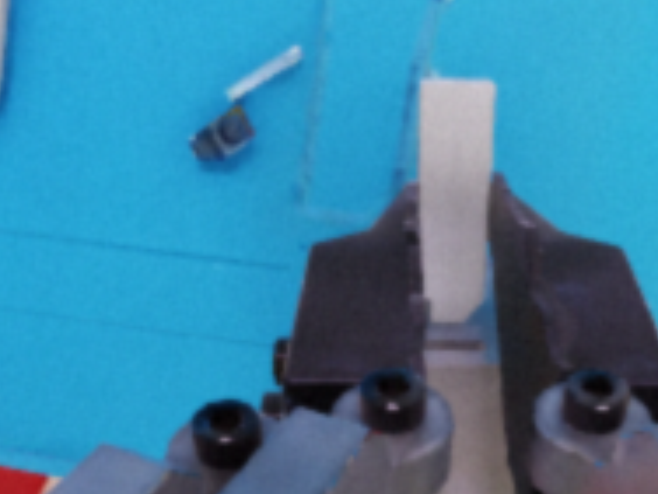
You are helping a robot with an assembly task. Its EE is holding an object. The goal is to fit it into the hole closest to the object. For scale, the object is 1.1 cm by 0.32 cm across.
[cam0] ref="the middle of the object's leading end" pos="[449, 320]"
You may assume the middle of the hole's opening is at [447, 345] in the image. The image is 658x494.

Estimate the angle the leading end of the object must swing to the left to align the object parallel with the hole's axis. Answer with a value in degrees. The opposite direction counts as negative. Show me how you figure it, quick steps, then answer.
Leading end at [449, 320]
30 mm back along its center line: [456, 133]
If it were straight, that would be at [457, 132]
The difference has a component of 1.1 px to the left
At about 6.73 px/mm, that's 1.1 / 6.73 = 0.2 mm
Its back end leans asin(0.2 / 30) = 0° that way
=> 0

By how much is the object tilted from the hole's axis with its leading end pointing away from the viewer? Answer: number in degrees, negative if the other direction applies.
0

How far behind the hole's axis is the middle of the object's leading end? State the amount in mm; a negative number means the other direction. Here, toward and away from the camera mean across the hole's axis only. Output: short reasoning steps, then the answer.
Leading end at [449, 320], hole at [447, 345]
Gap along the axis ≈ 1.4 mm
Pushed straight in, it lands at [448, 328]
Its miss has a component of 16.9 px away from the viewer
Scale that way ≈ 2.51 px/mm
Offset = 16.9 / 2.51 = 6.7 mm
=> 6.7

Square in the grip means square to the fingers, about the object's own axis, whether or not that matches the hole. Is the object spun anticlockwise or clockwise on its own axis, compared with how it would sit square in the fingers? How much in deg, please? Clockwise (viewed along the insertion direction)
Anticlockwise, 1 degree

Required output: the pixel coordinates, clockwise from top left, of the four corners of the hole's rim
[408, 339], [484, 340], [486, 351], [409, 350]

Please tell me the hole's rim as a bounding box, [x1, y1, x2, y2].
[408, 339, 486, 351]

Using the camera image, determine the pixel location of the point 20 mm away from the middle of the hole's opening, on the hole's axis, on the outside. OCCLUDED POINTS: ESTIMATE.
[453, 218]

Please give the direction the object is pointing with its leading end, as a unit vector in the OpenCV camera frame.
[-0.02, 0.93, 0.36]

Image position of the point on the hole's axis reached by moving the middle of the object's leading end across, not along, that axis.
[447, 336]
